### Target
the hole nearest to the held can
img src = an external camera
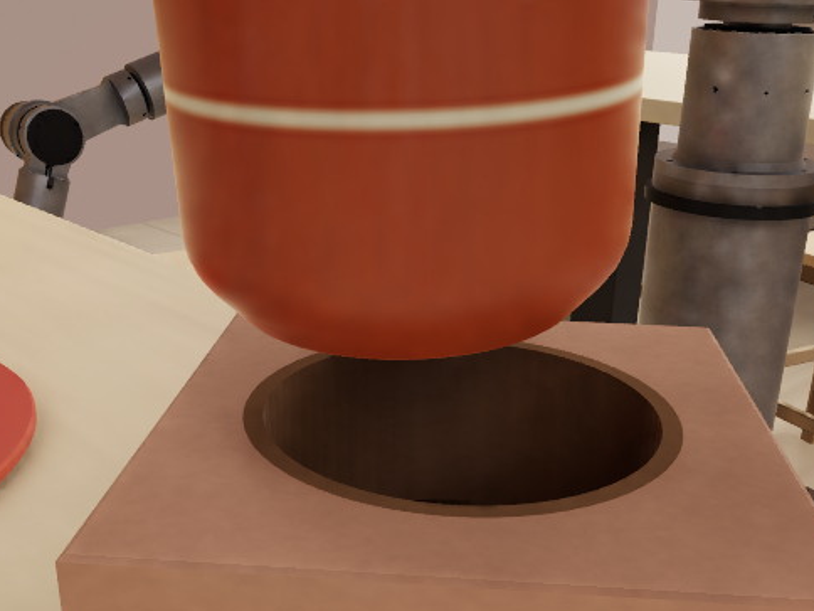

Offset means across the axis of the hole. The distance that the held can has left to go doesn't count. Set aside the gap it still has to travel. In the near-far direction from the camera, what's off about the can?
It's too near the camera.
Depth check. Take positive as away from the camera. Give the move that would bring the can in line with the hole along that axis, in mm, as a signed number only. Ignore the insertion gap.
+7.9
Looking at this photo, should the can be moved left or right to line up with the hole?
It should be moved right.
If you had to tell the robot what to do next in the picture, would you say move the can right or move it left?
I'd say move it right.
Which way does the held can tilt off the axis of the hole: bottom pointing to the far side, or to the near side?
far side
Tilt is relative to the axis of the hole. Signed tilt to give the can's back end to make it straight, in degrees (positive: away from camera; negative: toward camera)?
+3.1°
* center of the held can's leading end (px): (408, 293)
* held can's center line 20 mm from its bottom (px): (405, 164)
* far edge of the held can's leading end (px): (413, 241)
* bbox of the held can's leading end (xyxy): [234, 241, 583, 364]
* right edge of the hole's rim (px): (659, 416)
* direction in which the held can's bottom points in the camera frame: [0.02, 0.90, 0.43]
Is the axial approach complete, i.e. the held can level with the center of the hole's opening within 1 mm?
no
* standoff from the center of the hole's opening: 2.26 cm
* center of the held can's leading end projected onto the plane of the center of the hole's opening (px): (405, 426)
